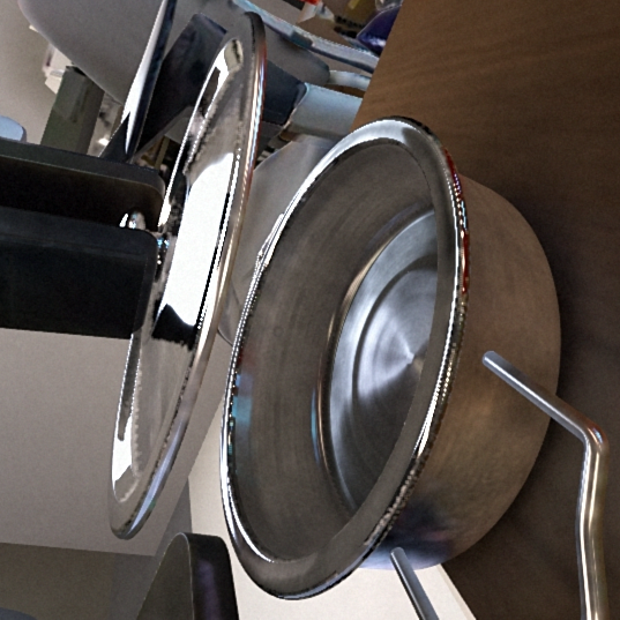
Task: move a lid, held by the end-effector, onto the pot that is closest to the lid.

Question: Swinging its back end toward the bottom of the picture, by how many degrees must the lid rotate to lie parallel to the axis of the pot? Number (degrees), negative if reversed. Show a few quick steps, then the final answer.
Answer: Leading end at (182, 262)
10 mm back along its center line: (131, 250)
If it were straight, that would be at (132, 246)
The difference has a component of 4.2 px toward the bottom of the picture
At about 5.15 px/mm, that's 4.2 / 5.15 = 0.8 mm
Its back end leans asin(0.8 / 10) = 5° that way, so its leading end points toward the top of the picture
Final answer: -5
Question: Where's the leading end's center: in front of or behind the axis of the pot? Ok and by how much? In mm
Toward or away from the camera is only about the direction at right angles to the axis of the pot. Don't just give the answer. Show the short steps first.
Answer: Leading end at (182, 262), pot at (302, 326)
Gap along the axis ≈ 29.6 mm
Pushed straight on, it lands at (310, 302)
Its miss has a component of 0.2 px toward the viewer
Scale that way ≈ 1.76 px/mm
Offset = 0.2 / 1.76 = 0.1 mm
Final answer: 0.1 mm in front
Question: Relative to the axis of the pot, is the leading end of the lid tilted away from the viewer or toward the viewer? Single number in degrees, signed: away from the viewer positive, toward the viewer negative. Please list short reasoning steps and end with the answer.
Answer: If it were straight, the lid would be seen about 82° from end-on
It's seen about 82° from end-on
Its back end leans 82 - 82 = 0°
Final answer: 0
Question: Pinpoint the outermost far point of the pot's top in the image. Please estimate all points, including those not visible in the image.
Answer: (244, 304)
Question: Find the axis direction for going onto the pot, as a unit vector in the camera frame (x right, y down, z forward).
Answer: [0.88, 0.32, 0.36]
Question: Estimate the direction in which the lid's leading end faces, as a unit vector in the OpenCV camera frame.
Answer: [0.90, 0.24, 0.37]
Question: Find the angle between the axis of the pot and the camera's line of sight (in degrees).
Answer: 67
